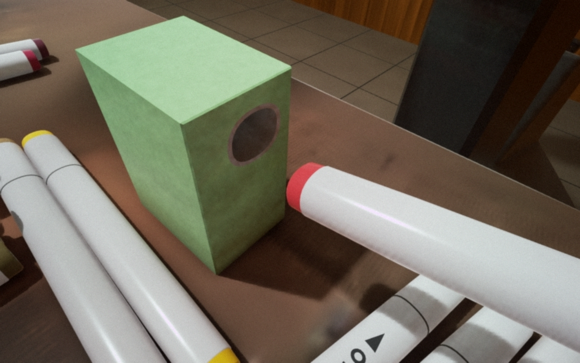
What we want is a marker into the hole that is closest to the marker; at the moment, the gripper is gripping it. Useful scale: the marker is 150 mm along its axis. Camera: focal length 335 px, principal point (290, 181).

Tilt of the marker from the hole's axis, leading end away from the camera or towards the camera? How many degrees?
7° away
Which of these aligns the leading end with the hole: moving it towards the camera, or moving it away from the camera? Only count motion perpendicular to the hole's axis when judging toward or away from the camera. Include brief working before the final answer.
Leading end at (300, 183), hole at (255, 135)
Gap along the axis ≈ 21.2 mm
Pushed straight in, it lands at (249, 149)
Its miss has a component of 2.4 px away from the camera
Scale that way ≈ 1.85 px/mm
Offset = 2.4 / 1.85 = 1.3 mm
Answer: Towards
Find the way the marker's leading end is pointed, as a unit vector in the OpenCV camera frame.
[-0.77, -0.34, 0.54]
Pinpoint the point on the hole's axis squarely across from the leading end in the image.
(308, 168)
